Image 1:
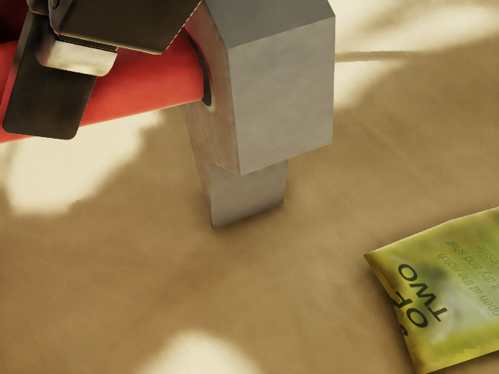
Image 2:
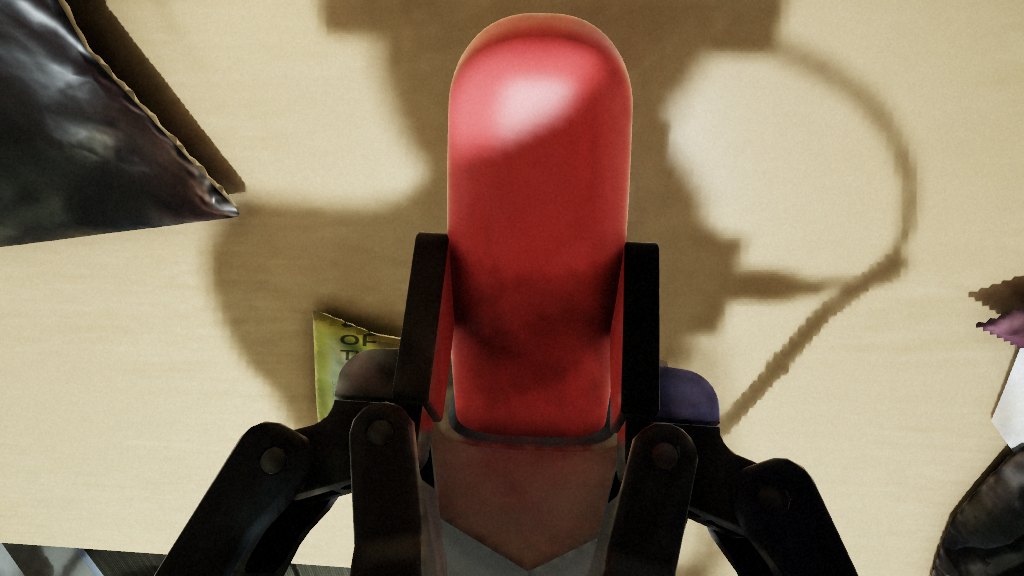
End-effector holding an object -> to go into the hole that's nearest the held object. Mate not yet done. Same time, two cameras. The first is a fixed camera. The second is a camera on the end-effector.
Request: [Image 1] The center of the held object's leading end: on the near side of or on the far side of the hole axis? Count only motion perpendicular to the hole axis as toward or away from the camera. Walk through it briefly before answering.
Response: Image 1: leading end at (181, 53), hole at (184, 53)
Image 2: leading end at (531, 408), hole at (532, 410)
Let g be the gap along the axis, d the offset away from image 1's camera, and s the offset downward in image 1
s ≈ 0.0 mm
In image 1 it looks 0.9 mm out along the axis: 0.97 g + 0.23 d = 0.9
In image 2 it looks -0.5 mm across the axis (right is positive): 0.84 d - 0.55 s = -0.5
Solving: g = 1.1 mm, d = -0.6 mm
Final answer: near side
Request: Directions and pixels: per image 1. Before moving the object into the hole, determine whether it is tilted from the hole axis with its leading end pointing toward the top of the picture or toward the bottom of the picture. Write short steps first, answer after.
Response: Leading end at (181, 53)
20 mm back along its center line: (125, 66)
If it were straight, that would be at (125, 70)
The difference has a component of 4.7 px toward the top of the picture
At about 3.08 px/mm, that's 4.7 / 3.08 = 1.5 mm
Its rear end leans asin(1.5 / 20) = 4° that way, so its leading end points toward the bottom of the picture
Final answer: down
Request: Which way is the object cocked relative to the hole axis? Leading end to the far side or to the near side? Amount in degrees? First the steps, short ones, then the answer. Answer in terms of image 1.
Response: If it were straight, the object would be seen about 77° from end-on
It's seen about 73° from end-on
Its rear end leans 77 - 73 = 4° to the near side, so its leading end points to the far side
Final answer: far side, 4 degrees
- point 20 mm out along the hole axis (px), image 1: (128, 69)
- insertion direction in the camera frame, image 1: [0.91, -0.33, 0.26]
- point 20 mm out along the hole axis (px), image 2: (534, 357)
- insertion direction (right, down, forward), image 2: [-0.01, 0.82, 0.58]
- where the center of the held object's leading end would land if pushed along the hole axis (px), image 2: (530, 411)
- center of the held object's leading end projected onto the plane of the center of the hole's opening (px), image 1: (184, 53)
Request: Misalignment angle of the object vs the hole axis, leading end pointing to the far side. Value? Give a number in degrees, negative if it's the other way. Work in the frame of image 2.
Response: 6
